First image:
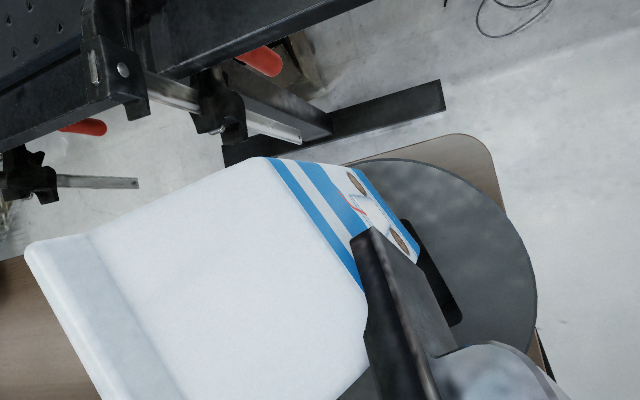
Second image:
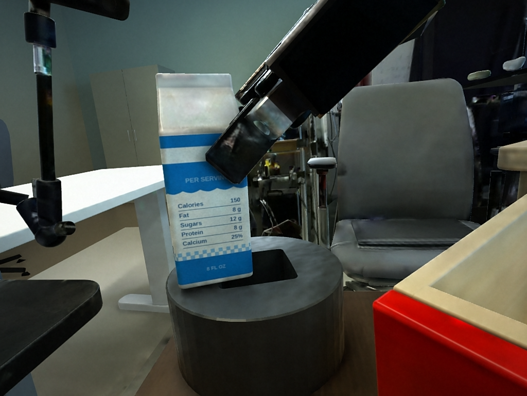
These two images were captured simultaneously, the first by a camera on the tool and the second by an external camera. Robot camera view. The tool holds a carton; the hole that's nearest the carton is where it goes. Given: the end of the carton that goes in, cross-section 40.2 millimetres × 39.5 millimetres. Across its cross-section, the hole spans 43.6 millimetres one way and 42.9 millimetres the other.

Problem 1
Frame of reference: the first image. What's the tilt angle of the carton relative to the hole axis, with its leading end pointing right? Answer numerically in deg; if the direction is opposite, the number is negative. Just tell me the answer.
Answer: -1

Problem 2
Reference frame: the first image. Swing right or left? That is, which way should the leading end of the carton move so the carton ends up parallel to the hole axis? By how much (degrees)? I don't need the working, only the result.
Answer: Right, 1 deg

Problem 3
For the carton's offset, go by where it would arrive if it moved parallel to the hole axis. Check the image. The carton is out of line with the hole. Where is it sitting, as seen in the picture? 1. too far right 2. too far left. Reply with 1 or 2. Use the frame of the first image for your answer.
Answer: 2

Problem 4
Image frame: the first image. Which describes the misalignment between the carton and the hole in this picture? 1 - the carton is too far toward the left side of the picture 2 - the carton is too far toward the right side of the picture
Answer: 1

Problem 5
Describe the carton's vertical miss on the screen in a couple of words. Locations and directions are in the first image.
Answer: Too far up

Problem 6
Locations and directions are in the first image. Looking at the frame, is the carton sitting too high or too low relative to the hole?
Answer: Too high

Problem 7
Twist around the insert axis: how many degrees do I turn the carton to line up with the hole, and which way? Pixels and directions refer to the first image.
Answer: 8°, clockwise

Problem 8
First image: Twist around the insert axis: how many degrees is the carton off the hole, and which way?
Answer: 8°, counterclockwise

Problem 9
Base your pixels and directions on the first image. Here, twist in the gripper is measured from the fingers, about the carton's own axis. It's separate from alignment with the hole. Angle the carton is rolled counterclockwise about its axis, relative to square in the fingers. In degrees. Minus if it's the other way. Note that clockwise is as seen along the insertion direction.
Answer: 4

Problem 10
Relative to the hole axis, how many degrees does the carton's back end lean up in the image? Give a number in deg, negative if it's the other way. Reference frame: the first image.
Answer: -1

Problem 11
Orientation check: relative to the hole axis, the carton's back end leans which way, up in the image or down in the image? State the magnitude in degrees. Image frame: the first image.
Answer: Down, 1 deg
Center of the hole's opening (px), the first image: (385, 290)
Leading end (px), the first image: (351, 237)
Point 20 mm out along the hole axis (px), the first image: (374, 307)
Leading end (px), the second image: (213, 268)
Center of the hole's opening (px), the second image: (254, 266)
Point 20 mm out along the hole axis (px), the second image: (251, 234)
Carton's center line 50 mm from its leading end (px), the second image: (204, 183)
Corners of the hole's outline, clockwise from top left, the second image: (218, 256), (282, 248), (299, 278), (218, 290)
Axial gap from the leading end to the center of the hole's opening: 3 mm
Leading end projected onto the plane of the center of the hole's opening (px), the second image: (213, 272)
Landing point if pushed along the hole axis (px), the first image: (353, 236)
